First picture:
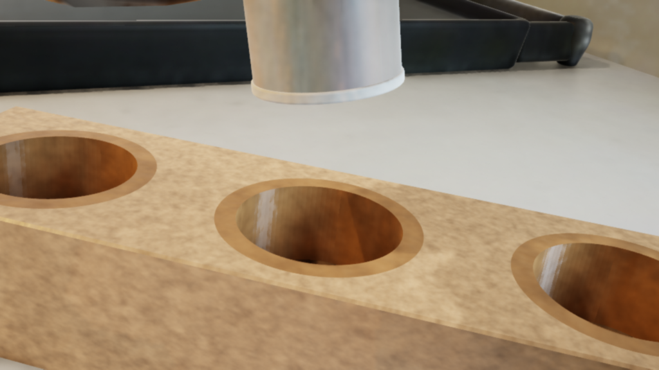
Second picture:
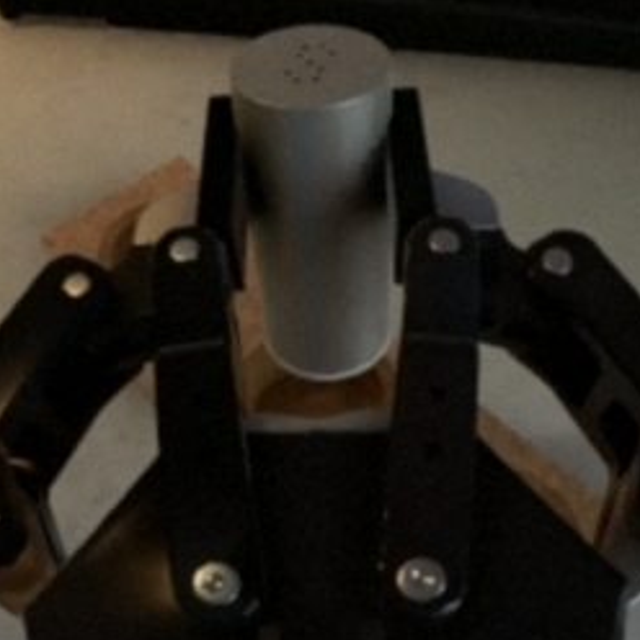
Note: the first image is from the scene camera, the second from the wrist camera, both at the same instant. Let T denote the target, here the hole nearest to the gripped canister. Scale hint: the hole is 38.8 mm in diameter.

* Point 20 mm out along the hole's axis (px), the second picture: (325, 360)
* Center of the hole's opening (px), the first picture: (319, 221)
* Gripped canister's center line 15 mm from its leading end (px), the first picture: (322, 13)
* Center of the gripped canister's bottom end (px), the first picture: (328, 84)
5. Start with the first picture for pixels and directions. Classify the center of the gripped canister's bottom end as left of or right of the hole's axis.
Left
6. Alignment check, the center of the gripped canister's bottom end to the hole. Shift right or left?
Right
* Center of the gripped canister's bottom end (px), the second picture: (327, 330)
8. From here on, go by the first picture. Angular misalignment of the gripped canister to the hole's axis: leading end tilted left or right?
Right
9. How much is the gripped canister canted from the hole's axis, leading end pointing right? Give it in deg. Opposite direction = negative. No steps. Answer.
11.1
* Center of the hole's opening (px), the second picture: (318, 393)
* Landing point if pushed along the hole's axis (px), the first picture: (312, 217)
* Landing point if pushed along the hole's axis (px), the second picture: (316, 387)
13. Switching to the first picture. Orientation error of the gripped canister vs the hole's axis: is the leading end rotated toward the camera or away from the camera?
Toward
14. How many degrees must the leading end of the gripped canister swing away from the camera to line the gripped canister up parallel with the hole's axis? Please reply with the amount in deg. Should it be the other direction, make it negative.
2.4
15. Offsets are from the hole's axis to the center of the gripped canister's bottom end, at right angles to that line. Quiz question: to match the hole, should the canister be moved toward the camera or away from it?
Toward it
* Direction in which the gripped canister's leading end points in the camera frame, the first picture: [0.08, 0.93, 0.36]
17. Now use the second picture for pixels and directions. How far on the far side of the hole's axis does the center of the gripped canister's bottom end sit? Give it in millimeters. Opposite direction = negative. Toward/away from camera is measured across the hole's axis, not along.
2.2
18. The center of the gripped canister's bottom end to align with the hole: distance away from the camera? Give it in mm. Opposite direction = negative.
-2.2
